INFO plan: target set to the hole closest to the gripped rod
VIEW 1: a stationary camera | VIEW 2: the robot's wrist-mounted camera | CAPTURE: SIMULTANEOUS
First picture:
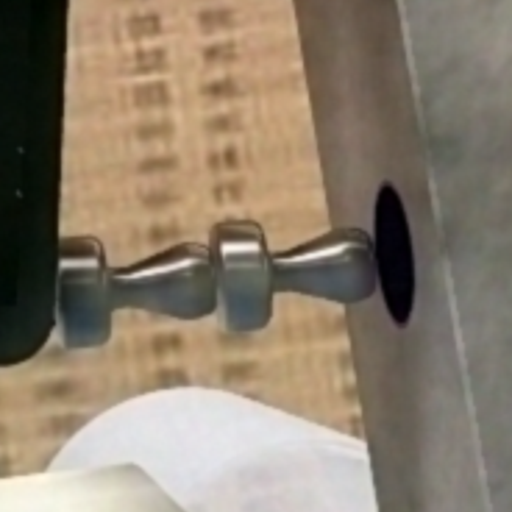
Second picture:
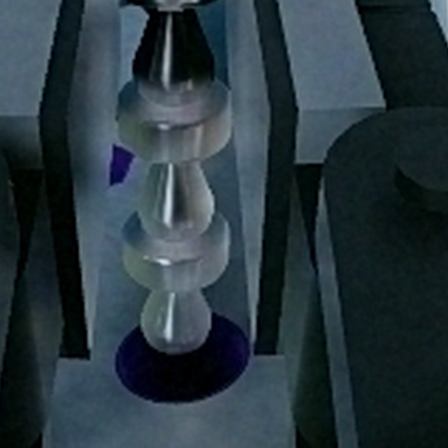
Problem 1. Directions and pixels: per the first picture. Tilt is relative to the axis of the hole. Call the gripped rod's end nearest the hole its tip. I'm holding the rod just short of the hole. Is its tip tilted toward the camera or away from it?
Toward the camera.
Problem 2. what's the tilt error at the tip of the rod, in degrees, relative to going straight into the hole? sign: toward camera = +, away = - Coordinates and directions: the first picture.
+6°
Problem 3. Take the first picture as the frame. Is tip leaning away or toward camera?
toward
